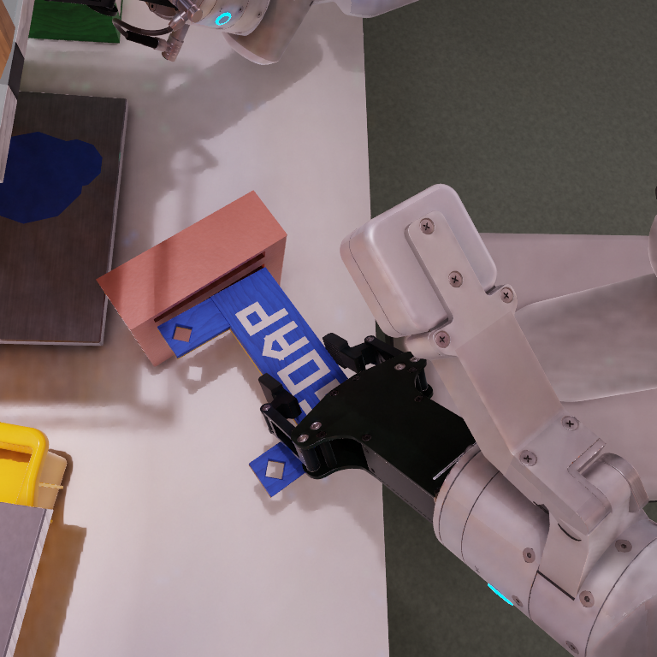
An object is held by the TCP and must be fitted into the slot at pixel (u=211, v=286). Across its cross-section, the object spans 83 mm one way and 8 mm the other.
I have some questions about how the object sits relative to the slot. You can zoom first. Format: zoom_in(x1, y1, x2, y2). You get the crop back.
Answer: zoom_in(110, 200, 340, 430)
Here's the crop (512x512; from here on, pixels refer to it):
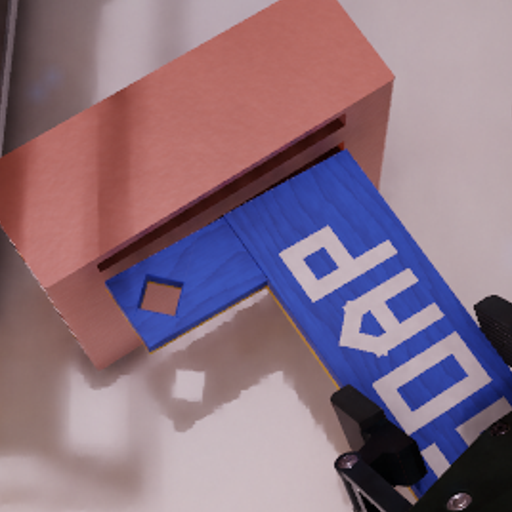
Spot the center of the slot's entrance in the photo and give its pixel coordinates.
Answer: (226, 191)
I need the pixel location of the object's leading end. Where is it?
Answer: (229, 216)
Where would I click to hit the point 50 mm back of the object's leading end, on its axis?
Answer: (324, 350)
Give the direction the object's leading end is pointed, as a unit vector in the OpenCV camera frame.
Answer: [-0.59, -0.78, 0.20]
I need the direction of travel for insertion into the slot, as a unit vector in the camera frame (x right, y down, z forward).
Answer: [-0.59, -0.79, 0.17]
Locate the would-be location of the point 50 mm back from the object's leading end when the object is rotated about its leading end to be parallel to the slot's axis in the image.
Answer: (325, 350)
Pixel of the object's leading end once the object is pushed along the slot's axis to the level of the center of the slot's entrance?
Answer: (222, 206)
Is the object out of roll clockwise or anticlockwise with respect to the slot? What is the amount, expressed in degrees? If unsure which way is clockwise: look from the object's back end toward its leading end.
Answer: clockwise, 6°
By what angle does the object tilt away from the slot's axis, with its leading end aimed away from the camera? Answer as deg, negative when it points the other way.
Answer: 2
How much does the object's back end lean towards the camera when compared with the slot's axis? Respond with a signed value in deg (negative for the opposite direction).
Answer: 2
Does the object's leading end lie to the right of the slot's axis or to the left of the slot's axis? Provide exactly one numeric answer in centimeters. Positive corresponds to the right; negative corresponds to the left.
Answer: -0.34
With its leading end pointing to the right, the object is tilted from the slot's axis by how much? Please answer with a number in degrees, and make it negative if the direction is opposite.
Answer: 0
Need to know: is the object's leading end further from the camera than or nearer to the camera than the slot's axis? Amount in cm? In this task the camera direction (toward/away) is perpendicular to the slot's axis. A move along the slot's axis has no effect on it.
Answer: further, 0.94 cm
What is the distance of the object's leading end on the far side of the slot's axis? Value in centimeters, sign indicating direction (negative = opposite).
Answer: 0.94
